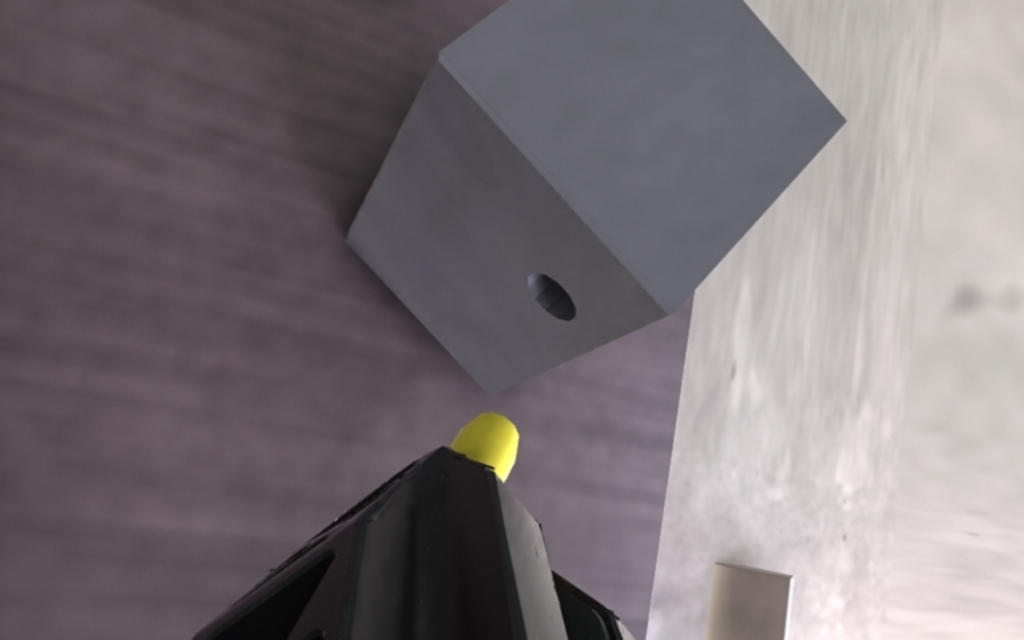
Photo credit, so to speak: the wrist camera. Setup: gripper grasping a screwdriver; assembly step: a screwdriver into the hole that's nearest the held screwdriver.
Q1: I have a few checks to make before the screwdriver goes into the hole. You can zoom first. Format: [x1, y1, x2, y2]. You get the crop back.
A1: [360, 160, 700, 500]
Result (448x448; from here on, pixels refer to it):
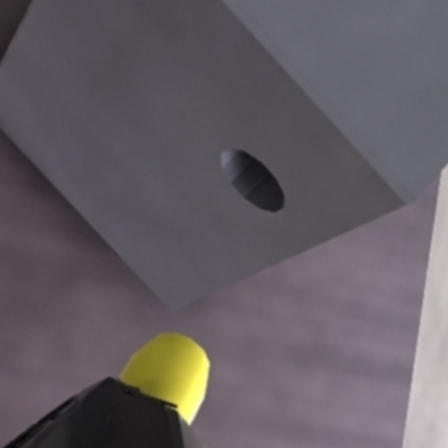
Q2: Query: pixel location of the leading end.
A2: (179, 357)
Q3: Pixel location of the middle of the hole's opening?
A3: (252, 180)
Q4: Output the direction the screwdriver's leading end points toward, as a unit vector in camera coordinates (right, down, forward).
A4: [0.36, -0.54, 0.76]
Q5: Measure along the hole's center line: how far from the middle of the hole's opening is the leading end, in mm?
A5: 20.9 mm
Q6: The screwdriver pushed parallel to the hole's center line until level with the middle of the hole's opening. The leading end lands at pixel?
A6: (303, 226)
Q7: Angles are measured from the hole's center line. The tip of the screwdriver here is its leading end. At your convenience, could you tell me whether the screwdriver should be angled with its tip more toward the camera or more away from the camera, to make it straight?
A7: Toward
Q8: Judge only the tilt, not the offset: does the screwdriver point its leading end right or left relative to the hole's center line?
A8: Left
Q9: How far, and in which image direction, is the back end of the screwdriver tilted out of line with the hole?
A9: 9.1° to the right
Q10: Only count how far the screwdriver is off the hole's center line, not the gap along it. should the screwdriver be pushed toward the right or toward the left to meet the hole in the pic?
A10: toward the left
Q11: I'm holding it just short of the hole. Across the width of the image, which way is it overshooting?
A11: To the right.
